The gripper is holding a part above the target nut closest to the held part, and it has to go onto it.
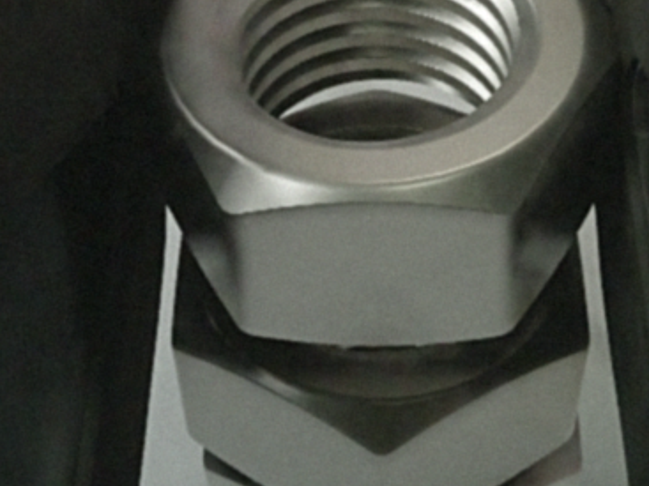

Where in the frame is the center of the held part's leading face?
(379, 179)

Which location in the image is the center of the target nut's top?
(376, 230)

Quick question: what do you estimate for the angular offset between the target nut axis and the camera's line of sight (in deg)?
39°

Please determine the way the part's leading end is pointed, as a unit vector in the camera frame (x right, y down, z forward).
[0.04, 0.74, 0.67]

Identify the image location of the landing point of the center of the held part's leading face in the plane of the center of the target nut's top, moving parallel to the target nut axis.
(379, 209)

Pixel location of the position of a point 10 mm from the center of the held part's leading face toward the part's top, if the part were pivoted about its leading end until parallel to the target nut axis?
(378, 54)

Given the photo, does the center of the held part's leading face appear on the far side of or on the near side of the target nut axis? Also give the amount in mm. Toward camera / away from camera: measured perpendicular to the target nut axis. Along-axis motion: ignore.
far side, 2 mm

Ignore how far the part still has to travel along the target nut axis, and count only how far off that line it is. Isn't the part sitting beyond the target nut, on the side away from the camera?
Yes

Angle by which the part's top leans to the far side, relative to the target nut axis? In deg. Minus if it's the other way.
0

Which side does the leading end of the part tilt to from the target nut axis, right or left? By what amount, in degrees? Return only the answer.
right, 1°
